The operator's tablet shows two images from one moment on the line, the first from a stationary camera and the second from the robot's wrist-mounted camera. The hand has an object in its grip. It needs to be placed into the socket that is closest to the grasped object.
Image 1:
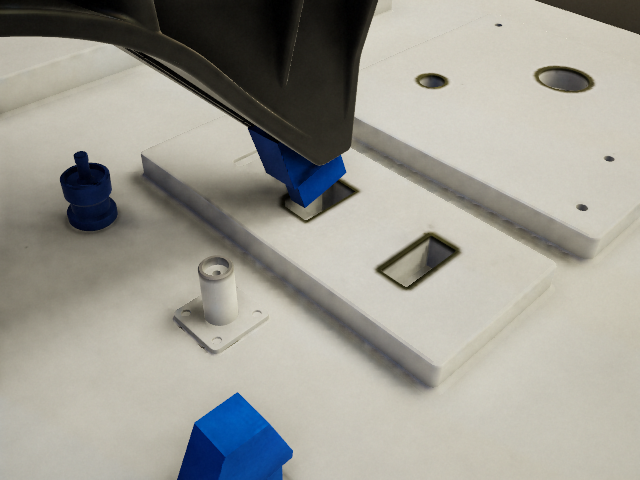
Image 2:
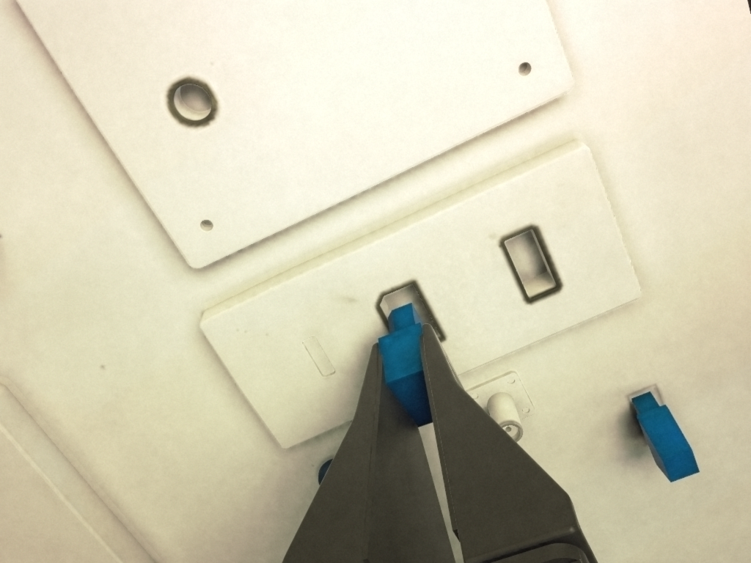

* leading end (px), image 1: (316, 185)
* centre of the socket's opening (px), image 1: (317, 196)
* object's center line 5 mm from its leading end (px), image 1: (312, 172)
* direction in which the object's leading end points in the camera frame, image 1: [0.23, 0.66, 0.71]
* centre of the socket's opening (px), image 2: (409, 319)
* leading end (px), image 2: (409, 326)
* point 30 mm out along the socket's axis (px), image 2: (420, 377)
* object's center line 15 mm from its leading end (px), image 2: (416, 366)
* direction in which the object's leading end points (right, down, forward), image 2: [-0.09, -0.67, 0.74]
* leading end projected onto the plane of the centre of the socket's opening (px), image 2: (408, 319)
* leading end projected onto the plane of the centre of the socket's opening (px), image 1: (316, 195)
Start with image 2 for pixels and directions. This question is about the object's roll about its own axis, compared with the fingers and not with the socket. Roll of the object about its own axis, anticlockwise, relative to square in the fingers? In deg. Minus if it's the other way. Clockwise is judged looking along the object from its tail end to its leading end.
-2
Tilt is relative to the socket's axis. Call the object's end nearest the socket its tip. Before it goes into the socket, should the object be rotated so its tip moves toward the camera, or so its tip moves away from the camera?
It should be rotated so its tip moves away from the camera.
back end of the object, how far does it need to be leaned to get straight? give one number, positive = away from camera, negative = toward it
-16°
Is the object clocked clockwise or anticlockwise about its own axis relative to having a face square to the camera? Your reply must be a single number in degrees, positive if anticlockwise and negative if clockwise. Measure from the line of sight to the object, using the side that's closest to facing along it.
15
